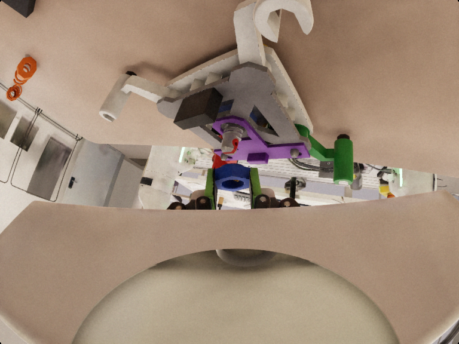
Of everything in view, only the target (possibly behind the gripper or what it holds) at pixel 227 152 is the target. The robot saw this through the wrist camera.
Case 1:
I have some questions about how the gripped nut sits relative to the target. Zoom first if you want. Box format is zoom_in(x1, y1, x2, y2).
zoom_in(190, 110, 290, 210)
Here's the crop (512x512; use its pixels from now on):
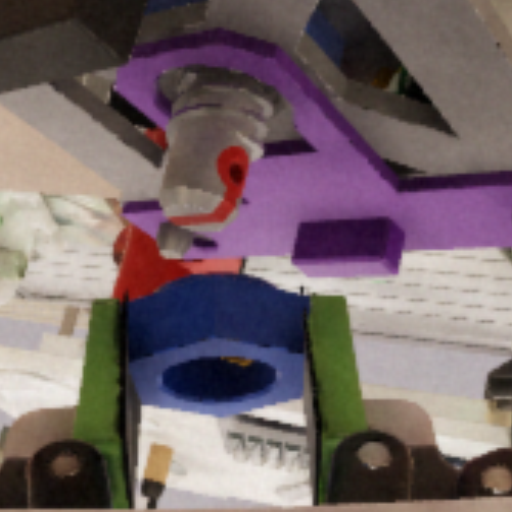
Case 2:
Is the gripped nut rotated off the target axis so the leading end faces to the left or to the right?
left
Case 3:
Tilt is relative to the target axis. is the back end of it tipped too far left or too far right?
right
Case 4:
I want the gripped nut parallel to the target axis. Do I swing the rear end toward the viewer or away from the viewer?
away
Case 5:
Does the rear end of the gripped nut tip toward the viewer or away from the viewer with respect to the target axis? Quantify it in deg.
toward, 10°
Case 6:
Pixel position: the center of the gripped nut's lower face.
[216, 303]
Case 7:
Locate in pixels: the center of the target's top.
[194, 219]
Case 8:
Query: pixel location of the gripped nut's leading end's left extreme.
[142, 301]
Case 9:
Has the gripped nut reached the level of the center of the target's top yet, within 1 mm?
no
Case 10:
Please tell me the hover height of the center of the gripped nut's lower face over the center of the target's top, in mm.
15.4 mm
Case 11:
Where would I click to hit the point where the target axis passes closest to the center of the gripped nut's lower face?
[175, 292]
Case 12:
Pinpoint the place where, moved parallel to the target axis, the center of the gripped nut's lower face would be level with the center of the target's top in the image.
[234, 231]
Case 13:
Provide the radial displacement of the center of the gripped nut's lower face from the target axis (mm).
8.2 mm
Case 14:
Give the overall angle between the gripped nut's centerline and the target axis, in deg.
17°
